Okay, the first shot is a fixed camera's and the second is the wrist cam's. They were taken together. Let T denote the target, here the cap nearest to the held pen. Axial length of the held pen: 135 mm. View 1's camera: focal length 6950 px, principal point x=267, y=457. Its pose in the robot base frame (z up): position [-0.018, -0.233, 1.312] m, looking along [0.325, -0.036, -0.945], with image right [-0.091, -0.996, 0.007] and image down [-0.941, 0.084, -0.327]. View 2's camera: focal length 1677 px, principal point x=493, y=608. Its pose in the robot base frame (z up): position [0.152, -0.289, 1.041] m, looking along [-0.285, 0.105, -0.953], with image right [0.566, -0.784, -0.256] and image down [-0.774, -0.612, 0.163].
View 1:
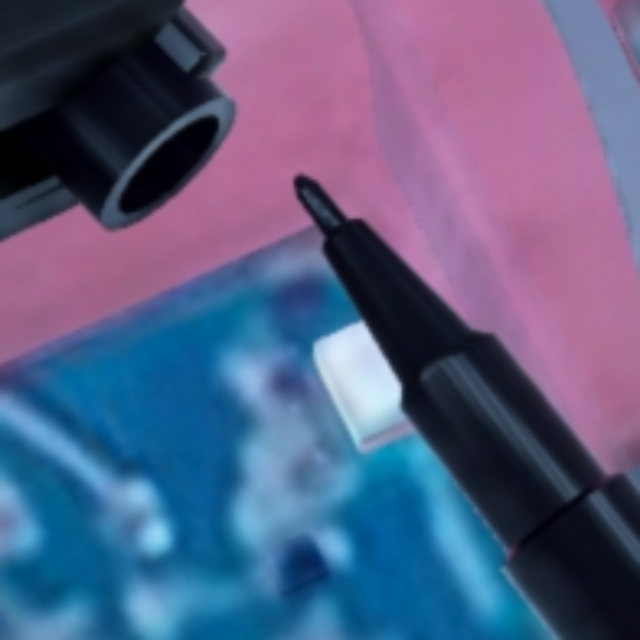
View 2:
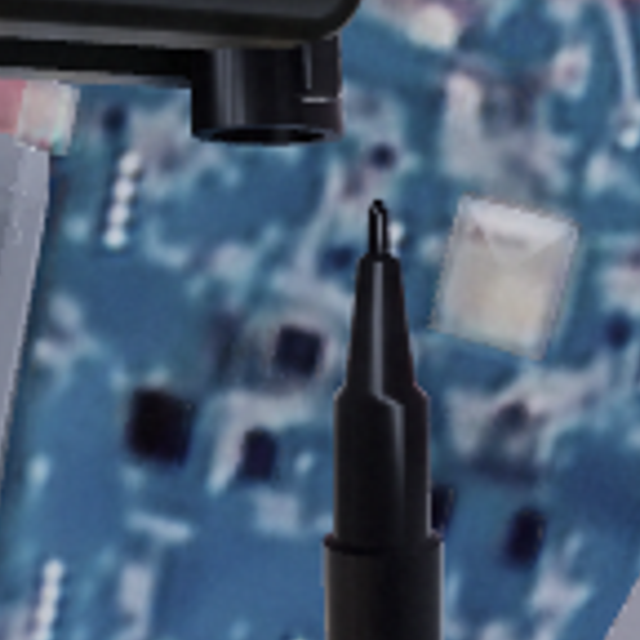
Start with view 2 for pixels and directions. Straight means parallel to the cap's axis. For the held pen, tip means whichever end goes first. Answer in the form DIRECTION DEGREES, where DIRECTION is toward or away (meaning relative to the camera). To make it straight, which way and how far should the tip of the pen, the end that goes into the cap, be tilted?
away 12
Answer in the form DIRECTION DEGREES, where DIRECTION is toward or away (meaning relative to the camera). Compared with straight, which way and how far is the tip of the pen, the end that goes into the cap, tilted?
toward 12
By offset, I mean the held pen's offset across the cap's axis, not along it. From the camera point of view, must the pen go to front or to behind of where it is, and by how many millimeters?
To front, 2.4 mm
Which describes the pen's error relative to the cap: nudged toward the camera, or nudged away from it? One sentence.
It's nudged away from the camera.
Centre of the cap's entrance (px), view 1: x=167, y=163
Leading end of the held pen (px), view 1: x=296, y=176
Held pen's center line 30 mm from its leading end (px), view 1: x=599, y=567
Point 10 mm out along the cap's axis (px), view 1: x=277, y=279
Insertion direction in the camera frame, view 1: [-0.66, -0.70, 0.27]
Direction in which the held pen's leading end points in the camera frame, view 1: [-0.61, -0.79, 0.10]
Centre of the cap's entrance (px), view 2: x=268, y=134
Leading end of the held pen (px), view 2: x=377, y=198
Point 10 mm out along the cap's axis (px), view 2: x=269, y=275
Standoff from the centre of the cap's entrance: 0.41 cm
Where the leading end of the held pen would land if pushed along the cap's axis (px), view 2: x=377, y=142
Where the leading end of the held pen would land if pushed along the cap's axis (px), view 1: x=252, y=129
